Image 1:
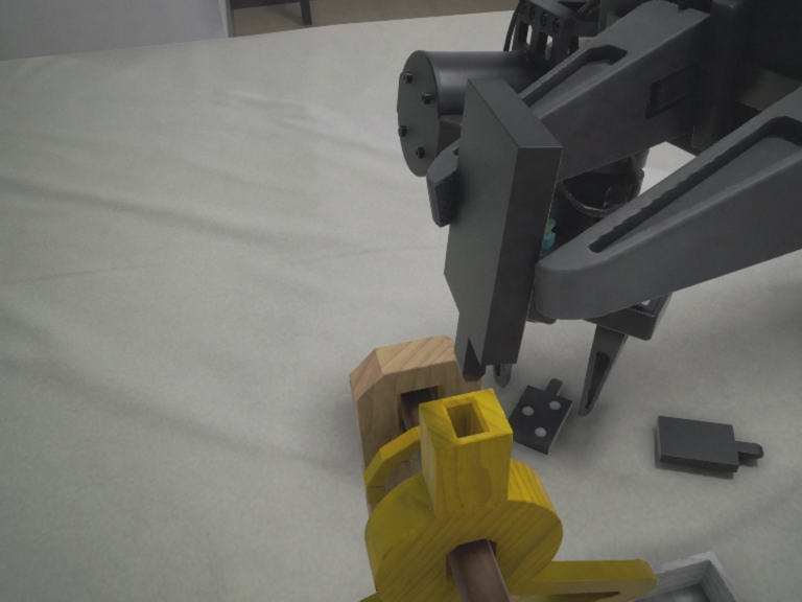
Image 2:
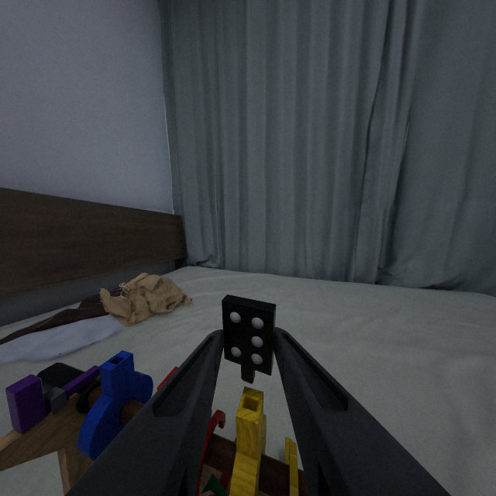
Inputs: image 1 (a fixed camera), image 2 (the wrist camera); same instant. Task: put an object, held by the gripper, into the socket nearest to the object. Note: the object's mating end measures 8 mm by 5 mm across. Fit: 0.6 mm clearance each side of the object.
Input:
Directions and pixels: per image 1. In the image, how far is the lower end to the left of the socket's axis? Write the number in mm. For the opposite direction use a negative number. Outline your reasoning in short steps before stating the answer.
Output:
Lower end at (467, 372), socket at (464, 417)
Gap along the axis ≈ 15.8 mm
Pushed straight in, it lands at (467, 422)
Its miss has a component of 2.4 px right
Scale that way ≈ 4.47 px/mm
Offset = 2.4 / 4.47 = 0.5 mm
=> -0.5
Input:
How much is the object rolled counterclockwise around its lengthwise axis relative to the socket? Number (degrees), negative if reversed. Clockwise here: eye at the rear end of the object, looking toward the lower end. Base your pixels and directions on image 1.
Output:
-4
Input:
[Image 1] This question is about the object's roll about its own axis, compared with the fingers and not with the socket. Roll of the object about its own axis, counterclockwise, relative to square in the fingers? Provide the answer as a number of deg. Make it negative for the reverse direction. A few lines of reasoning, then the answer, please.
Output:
Across its lower end, its midline runs from (458, 373) to (477, 372)
Square in the fingers, that would run from (460, 375) to (475, 369)
So it's rolled about 21° clockwise
=> -21
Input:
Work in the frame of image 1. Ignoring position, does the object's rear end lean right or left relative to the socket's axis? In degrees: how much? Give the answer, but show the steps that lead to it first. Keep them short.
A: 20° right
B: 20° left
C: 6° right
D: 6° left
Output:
Lower end at (467, 372)
50 mm back along its center line: (504, 149)
If it were straight, that would be at (471, 158)
The difference has a component of 33.1 px right
At about 6.08 px/mm, that's 33.1 / 6.08 = 5.4 mm
Its rear end leans asin(5.4 / 50) = 6° that way, so its lower end points left
=> C
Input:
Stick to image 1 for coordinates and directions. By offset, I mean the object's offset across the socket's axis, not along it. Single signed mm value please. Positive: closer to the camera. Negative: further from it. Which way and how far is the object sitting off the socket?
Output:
1.5
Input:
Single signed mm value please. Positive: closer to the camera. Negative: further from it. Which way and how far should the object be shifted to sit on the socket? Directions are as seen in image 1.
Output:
-1.5
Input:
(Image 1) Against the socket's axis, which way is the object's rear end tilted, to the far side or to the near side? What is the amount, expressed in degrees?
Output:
Far side, 4°
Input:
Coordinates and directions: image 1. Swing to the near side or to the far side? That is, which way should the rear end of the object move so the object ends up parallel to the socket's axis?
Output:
Near side
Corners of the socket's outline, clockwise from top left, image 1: (443, 404), (472, 397), (486, 430), (456, 437)
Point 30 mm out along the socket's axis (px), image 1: (466, 317)
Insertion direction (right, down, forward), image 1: [0.05, 0.77, 0.64]
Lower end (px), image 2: (248, 380)
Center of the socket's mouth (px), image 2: (250, 402)
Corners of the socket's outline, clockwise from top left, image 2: (244, 394), (259, 399), (256, 411), (241, 406)
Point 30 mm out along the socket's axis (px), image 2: (250, 360)
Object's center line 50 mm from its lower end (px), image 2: (248, 313)
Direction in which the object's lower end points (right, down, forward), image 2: [0.00, 0.97, 0.23]
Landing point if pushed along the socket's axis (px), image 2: (248, 401)
